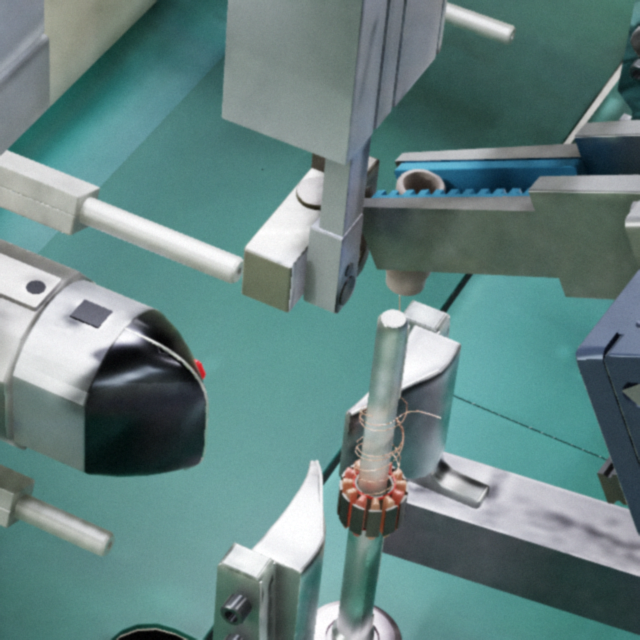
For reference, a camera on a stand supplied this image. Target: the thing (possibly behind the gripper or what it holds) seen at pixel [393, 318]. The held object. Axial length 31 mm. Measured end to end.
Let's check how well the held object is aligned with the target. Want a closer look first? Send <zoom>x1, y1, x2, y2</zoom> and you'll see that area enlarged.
<zoom>360, 250, 470, 360</zoom>
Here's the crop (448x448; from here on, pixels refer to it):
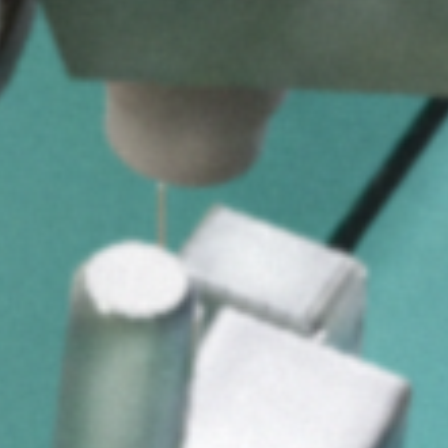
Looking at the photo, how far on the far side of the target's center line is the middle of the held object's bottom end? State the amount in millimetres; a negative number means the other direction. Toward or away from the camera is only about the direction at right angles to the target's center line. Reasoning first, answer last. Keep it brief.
Lower end at (184, 130), target at (136, 277)
Gap along the axis ≈ 12.5 mm
Pushed straight on, it lands at (163, 289)
Its miss has a component of 8.8 px closer to the camera
Scale that way ≈ 11.83 px/mm
Offset = 8.8 / 11.83 = 0.7 mm
So: -0.7
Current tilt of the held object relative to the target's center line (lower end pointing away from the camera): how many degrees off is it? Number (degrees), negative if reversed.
+1
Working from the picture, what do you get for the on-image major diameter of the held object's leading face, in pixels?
164 px
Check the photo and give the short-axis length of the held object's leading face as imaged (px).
113 px
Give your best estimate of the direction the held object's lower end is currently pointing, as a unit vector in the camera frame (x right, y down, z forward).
[-0.09, 0.70, 0.71]
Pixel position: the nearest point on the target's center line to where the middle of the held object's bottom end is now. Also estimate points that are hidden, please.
(157, 118)
